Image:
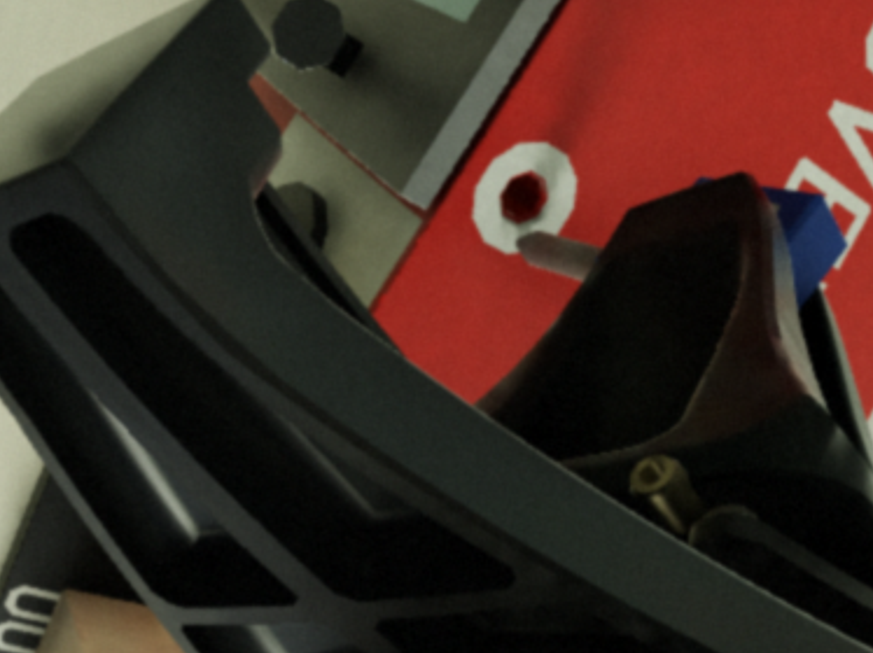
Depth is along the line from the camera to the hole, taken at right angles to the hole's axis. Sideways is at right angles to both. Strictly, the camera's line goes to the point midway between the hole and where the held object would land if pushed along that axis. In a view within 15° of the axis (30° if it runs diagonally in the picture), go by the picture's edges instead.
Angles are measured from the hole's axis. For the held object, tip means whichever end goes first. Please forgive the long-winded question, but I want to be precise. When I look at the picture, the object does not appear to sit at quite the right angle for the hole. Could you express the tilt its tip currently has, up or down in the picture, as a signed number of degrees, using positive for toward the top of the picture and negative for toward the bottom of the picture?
-11°
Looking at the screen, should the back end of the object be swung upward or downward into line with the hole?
downward
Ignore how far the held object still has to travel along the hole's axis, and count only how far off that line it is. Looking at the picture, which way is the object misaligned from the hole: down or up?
Down
